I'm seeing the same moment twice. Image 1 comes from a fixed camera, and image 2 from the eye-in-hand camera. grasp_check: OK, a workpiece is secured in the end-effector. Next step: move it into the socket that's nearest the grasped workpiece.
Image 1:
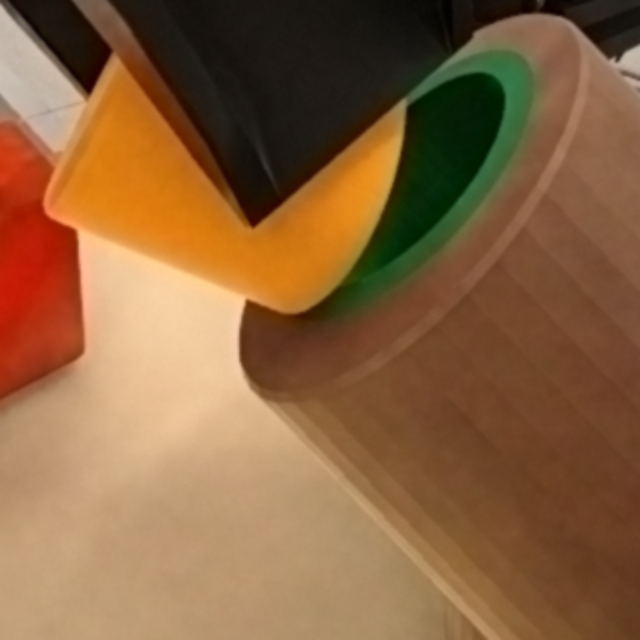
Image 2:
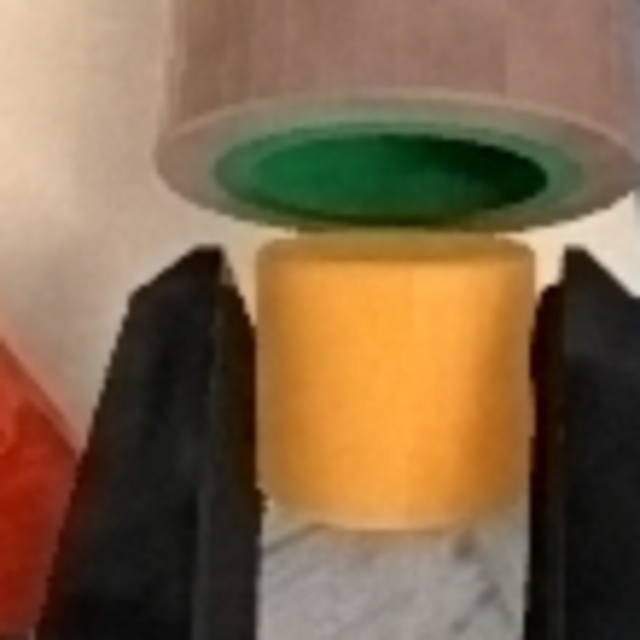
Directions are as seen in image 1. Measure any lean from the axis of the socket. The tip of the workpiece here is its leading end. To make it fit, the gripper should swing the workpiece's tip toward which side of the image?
Left

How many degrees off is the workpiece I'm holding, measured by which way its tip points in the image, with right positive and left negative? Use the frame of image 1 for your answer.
20.0°

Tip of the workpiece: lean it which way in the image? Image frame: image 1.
Left

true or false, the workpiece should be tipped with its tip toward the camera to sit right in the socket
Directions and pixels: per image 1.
true

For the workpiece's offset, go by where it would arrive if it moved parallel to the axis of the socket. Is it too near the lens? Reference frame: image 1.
Yes

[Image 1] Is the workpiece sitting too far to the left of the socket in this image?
Yes
